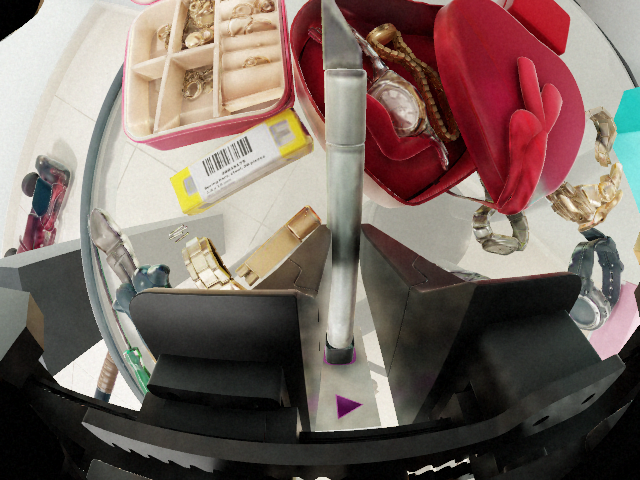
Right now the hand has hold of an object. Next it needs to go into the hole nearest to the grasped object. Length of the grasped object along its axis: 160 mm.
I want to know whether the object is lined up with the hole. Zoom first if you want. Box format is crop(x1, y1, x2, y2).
crop(270, 260, 400, 390)
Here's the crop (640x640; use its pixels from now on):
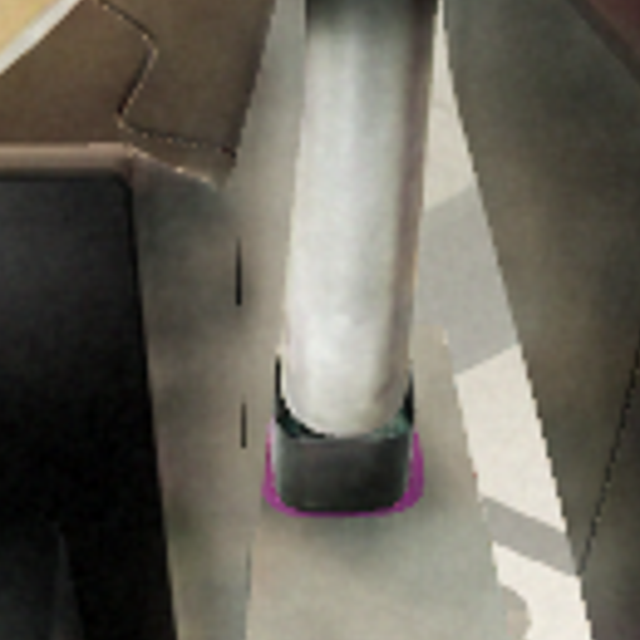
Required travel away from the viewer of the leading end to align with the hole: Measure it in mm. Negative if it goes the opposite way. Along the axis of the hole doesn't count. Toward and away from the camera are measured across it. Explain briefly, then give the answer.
Leading end at (340, 467), hole at (340, 459)
Gap along the axis ≈ 0.9 mm
Pushed straight in, it lands at (339, 472)
Its miss has a component of 13.1 px toward the viewer
Scale that way ≈ 6.61 px/mm
Offset = 13.1 / 6.61 = 2.0 mm
Answer: 2.0
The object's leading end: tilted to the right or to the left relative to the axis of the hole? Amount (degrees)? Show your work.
Leading end at (340, 467)
50 mm back along its center line: (354, 128)
If it were straight, that would be at (356, 91)
The difference has a component of 0.3 px to the left
At about 11.46 px/mm, that's 0.3 / 11.46 = 0.0 mm
Its rear end leans asin(0.0 / 50) = 0° that way
Answer: 0°
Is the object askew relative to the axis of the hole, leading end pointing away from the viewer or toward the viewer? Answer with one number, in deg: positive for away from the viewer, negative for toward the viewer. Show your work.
If it were straight, the object would be seen about 42° from end-on
It's seen about 35° from end-on
Its rear end leans 42 - 35 = 7° toward the viewer, so its leading end points away from the viewer
Answer: 7
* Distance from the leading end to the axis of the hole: 2.0 mm
